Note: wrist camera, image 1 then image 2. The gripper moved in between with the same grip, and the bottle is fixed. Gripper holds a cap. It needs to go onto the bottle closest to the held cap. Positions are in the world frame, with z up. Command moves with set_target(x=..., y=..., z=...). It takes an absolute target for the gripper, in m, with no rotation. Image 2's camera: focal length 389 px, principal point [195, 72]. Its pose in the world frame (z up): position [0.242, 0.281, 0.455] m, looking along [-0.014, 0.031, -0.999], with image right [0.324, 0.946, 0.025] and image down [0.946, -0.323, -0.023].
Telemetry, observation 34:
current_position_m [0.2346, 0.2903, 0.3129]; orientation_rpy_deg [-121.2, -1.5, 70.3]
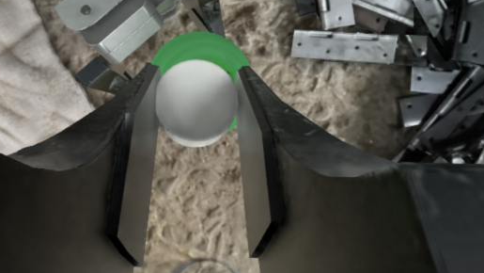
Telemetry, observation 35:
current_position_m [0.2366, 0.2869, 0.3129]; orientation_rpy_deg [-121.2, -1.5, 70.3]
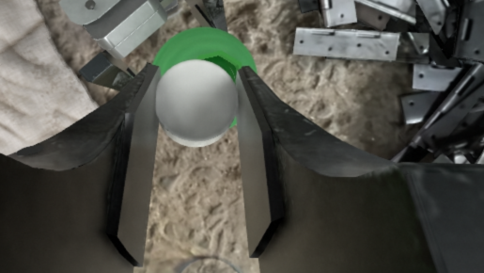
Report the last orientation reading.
[-121.2, -1.5, 70.3]

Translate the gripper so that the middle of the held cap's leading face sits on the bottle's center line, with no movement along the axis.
set_target(x=0.2291, y=0.2988, z=0.3129)

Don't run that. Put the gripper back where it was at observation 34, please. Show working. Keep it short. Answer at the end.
Now at [0.2366, 0.2869, 0.3129]
Move by [-0.0020, 0.0034, 0.0000]
x: 0.2366 - 0.0020 = 0.2346
y: 0.2869 + 0.0034 = 0.2903
z: 0.3129 + 0.0000 = 0.3129
=> set_target(x=0.2346, y=0.2903, z=0.3129)
